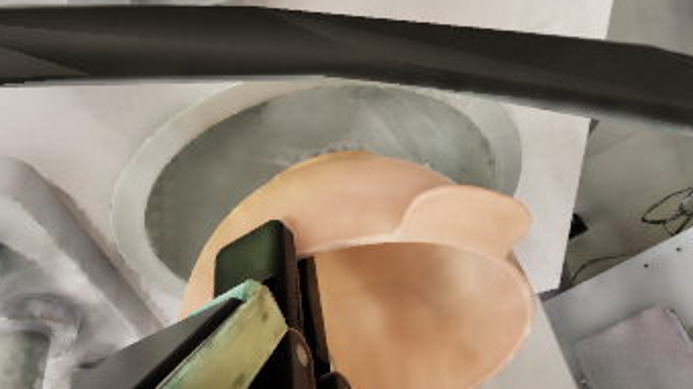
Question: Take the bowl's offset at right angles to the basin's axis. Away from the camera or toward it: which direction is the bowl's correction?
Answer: Away from the camera.
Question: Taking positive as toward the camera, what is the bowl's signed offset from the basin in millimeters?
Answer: +5.0 mm
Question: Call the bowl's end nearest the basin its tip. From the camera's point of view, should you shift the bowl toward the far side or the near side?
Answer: The far side
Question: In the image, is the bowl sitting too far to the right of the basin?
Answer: Yes
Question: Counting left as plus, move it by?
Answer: 4.1 mm
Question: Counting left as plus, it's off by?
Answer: -4.1 mm
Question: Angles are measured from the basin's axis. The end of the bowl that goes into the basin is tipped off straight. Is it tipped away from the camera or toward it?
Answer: away
